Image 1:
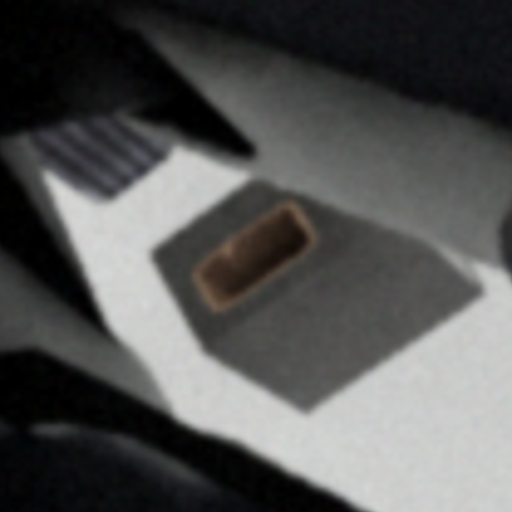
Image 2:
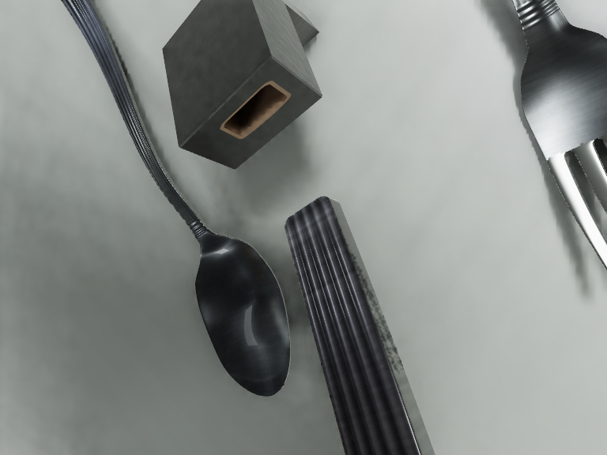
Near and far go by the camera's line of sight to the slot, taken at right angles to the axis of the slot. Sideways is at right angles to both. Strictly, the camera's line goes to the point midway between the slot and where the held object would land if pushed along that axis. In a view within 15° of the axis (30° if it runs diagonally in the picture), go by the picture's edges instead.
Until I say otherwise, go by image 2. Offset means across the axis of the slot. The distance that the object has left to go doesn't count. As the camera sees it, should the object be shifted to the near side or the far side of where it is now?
the near side
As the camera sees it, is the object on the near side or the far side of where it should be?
the far side
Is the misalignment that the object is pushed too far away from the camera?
Yes
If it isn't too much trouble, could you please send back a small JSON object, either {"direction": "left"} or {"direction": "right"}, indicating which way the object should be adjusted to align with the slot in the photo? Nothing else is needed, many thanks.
{"direction": "left"}
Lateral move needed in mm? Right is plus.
-4.7 mm
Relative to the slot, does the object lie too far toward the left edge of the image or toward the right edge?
It lies too far toward the right edge.
